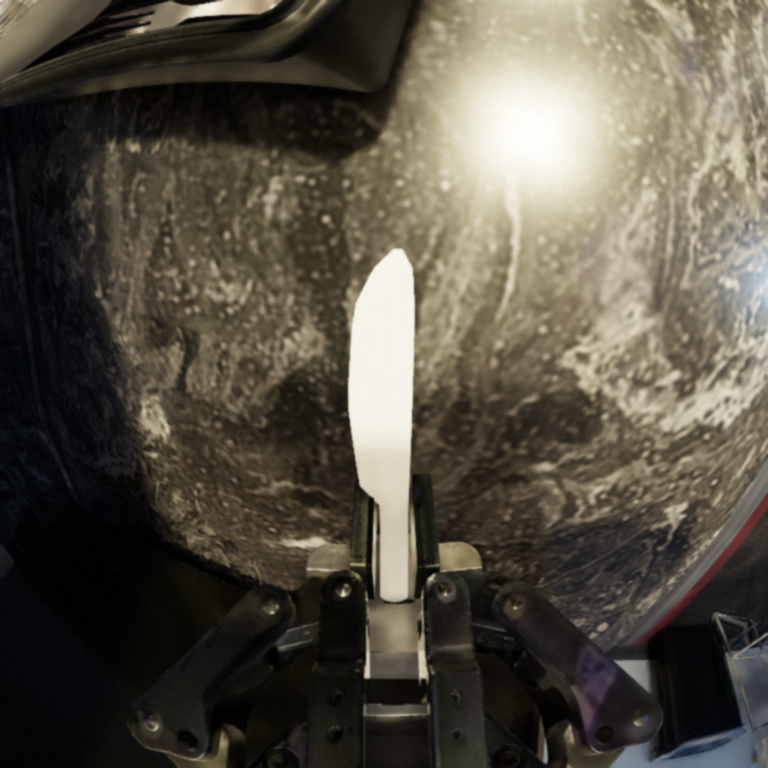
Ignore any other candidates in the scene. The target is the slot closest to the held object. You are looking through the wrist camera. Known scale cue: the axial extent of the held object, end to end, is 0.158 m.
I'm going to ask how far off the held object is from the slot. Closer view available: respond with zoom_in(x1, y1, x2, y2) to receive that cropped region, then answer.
zoom_in(340, 550, 440, 650)
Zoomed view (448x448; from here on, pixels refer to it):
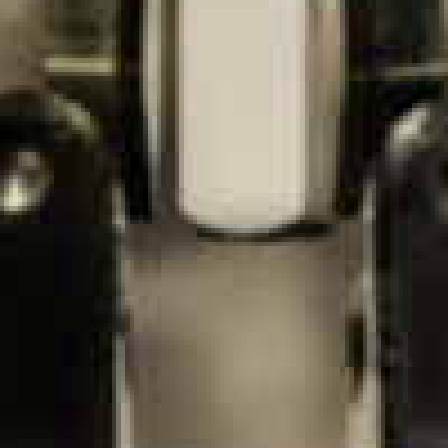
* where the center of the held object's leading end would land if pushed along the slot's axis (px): (243, 232)
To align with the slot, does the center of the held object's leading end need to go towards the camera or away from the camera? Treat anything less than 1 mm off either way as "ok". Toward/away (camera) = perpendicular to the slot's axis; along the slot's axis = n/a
ok
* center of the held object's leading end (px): (242, 228)
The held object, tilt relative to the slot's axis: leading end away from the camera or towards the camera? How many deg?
away, 9°
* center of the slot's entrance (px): (263, 232)
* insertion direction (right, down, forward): [0.10, 0.89, 0.44]
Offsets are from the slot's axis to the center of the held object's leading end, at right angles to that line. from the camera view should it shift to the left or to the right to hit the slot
to the right
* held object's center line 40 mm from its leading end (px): (232, 57)
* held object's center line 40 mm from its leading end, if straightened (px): (206, 0)
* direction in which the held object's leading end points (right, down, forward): [0.04, 0.82, 0.57]
